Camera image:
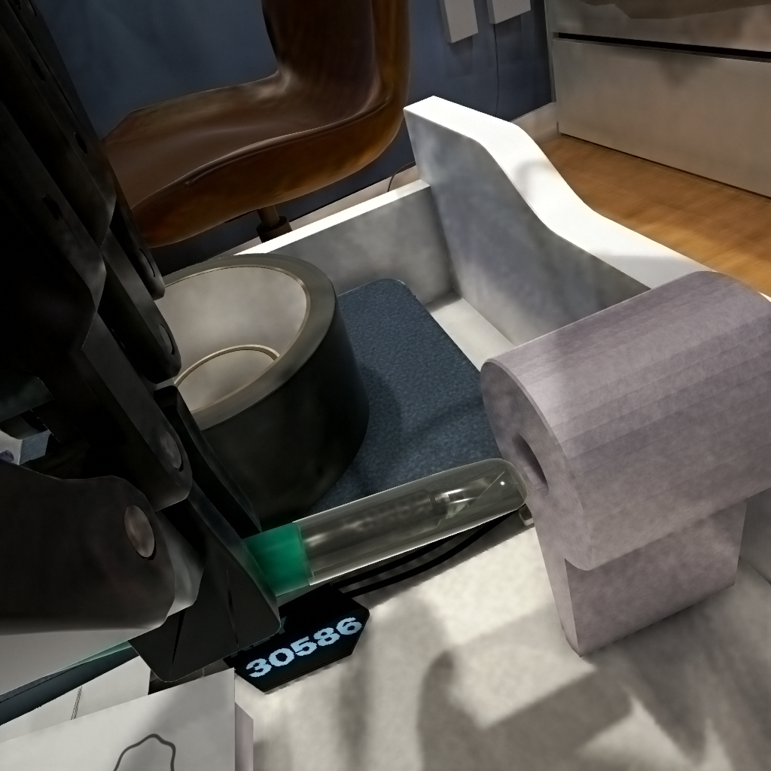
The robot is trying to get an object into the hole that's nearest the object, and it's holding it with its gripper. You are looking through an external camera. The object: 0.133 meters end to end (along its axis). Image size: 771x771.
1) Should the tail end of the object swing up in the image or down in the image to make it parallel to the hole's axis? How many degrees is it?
5 deg down

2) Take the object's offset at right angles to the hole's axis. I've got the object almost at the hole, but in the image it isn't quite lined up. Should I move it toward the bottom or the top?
top

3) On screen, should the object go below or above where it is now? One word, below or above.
above

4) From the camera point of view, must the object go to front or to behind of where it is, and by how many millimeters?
To behind, 3 mm

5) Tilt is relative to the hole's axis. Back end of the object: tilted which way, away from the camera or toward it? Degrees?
Toward the camera, 6°

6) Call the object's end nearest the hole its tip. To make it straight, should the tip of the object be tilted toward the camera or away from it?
The tip should be tilted 6° toward the camera.
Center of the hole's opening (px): [529, 463]
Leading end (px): [519, 477]
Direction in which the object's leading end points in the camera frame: [0.94, -0.29, 0.16]
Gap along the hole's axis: 4 mm
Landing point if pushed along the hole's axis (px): [537, 469]
